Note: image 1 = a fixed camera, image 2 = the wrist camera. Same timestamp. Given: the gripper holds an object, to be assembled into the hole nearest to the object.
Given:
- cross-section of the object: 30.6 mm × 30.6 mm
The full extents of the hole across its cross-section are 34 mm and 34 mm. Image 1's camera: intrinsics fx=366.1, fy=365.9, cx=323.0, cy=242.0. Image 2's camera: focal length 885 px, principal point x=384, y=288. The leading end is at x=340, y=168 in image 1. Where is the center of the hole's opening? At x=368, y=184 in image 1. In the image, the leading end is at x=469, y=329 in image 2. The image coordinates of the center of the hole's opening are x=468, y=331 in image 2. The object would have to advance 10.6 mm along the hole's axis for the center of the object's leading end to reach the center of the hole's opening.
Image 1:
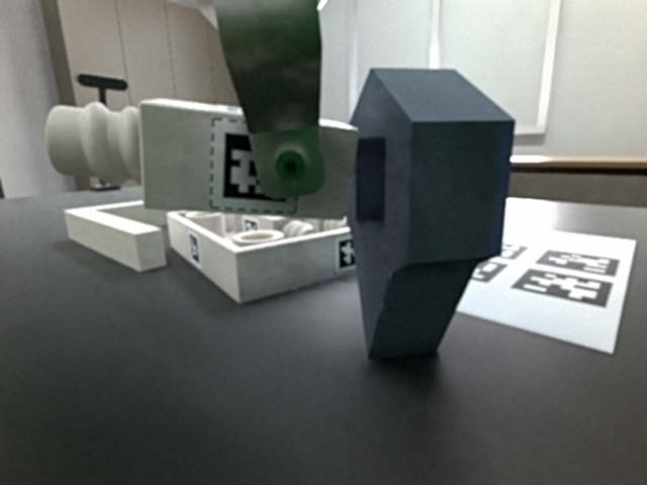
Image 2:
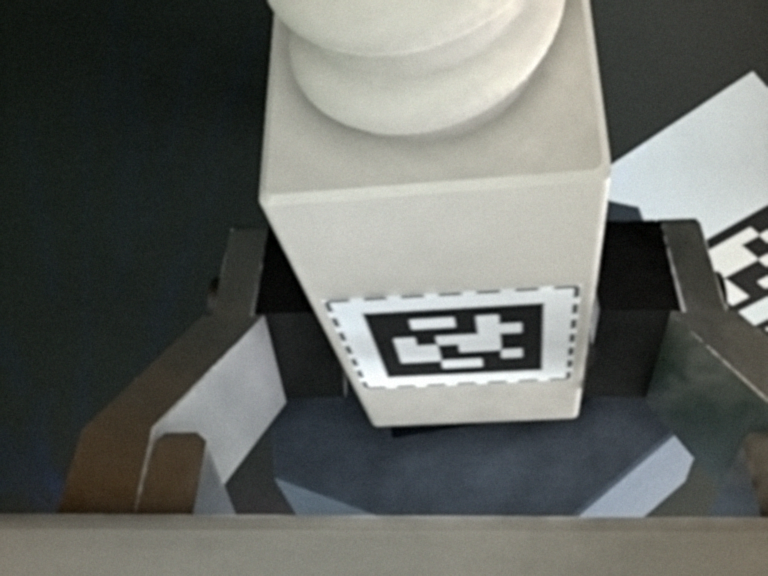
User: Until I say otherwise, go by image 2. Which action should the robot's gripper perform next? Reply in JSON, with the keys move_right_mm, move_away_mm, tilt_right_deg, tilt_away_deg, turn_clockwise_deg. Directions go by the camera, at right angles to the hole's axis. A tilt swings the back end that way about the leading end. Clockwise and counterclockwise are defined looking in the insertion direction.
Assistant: {"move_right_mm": -0.2, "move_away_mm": 6.3, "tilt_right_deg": 1, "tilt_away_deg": 7, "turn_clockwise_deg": -8}
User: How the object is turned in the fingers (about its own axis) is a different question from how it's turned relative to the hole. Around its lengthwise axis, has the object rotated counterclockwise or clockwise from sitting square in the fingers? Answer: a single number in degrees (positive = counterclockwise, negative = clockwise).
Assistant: 1
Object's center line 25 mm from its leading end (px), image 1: x=270, y=161
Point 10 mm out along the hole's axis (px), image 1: x=342, y=186
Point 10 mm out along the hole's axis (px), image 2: x=465, y=298
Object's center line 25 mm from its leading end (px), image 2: x=457, y=250
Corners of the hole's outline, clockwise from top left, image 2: x=358, y=268, x=546, y=234, x=595, y=403, x=381, y=440
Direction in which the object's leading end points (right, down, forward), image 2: [0.15, 0.45, 0.88]
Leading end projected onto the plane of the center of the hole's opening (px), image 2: x=473, y=363
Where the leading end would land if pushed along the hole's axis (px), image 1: x=369, y=167
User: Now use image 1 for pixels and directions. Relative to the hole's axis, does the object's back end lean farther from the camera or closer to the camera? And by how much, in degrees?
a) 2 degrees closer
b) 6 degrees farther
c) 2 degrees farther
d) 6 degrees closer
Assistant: a
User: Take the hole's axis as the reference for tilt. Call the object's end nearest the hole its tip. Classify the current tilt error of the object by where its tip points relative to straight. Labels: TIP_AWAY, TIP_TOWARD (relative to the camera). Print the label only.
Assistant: TIP_AWAY
